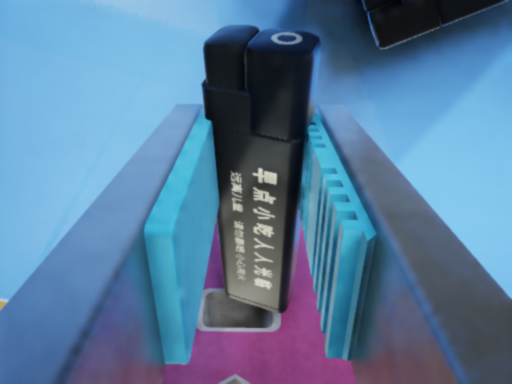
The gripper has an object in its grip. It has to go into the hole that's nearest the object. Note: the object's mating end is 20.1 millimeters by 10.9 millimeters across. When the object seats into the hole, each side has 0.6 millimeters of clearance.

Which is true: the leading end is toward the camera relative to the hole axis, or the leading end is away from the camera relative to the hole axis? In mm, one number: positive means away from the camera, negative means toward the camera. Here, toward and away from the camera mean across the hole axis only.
5
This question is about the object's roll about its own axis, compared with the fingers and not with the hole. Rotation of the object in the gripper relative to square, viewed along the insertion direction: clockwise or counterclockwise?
Clockwise
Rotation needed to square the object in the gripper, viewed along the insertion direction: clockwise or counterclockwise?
Counterclockwise
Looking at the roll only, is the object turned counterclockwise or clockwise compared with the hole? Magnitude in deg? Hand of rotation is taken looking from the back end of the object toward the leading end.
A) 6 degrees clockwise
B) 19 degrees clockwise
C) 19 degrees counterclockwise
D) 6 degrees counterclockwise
B
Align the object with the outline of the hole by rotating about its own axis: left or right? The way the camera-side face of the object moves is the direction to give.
Right
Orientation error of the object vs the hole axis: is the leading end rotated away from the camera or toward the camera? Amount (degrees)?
Away, 1 degree
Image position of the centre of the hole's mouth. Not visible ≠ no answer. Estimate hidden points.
[238, 309]
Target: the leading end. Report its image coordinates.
[258, 291]
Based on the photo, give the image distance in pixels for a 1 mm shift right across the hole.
3.3
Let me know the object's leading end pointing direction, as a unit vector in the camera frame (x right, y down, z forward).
[0.01, 0.73, 0.68]
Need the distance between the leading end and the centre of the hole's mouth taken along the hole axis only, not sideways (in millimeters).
1 mm
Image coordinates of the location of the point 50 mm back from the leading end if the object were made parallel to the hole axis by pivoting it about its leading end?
[259, 163]
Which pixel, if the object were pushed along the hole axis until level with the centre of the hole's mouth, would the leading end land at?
[258, 294]
